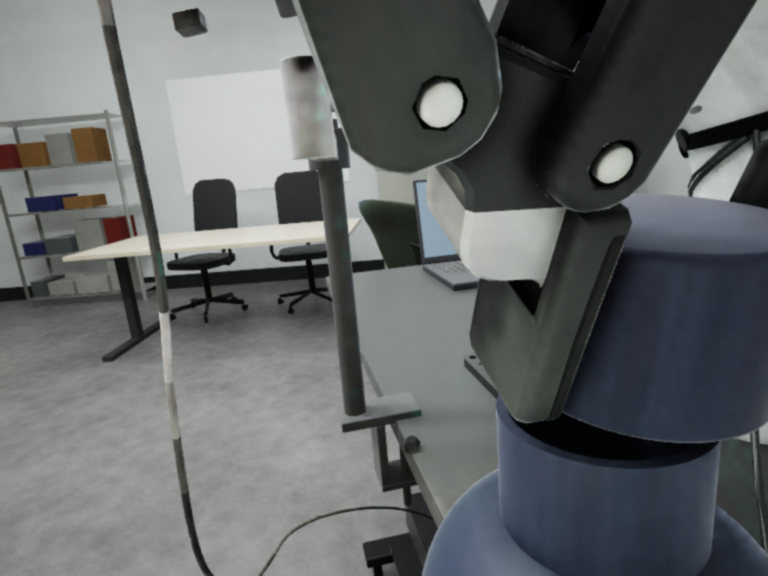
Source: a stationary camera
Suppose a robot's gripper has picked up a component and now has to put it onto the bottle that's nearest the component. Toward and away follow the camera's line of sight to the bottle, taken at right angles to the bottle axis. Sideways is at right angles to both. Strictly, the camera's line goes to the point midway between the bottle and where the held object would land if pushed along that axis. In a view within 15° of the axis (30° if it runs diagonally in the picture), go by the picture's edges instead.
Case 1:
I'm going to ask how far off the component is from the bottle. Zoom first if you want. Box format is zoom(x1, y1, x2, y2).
zoom(308, 116, 768, 576)
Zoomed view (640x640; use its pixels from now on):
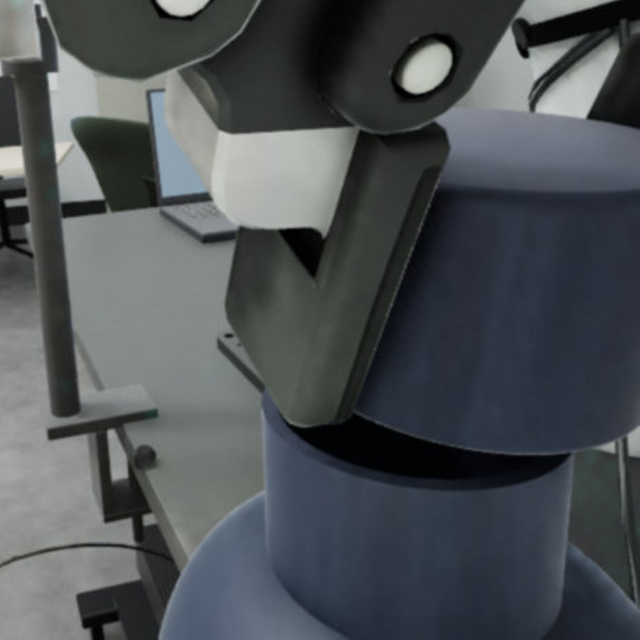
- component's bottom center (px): (448,353)
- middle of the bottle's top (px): (406,405)
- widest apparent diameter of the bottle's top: 316 px
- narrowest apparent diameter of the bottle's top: 136 px
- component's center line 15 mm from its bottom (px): (466,245)
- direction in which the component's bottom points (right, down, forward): [0.03, 0.93, 0.36]
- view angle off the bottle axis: 63°
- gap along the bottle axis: 5.8 mm
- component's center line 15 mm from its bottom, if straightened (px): (452,241)
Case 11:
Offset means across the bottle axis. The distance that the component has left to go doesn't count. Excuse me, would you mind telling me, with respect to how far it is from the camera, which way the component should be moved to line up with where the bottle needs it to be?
Nearer the camera
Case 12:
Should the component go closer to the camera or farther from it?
Closer
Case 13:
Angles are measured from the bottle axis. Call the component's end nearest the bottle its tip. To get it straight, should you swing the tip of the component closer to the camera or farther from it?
closer
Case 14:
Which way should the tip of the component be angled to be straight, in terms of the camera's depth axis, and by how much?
Toward the camera, 5°
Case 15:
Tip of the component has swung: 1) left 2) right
1
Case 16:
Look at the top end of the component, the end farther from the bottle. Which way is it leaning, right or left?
Right
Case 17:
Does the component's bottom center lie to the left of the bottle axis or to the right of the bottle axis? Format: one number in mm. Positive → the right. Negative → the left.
4.8
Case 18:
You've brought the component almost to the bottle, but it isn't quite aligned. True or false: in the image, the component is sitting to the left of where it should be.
False
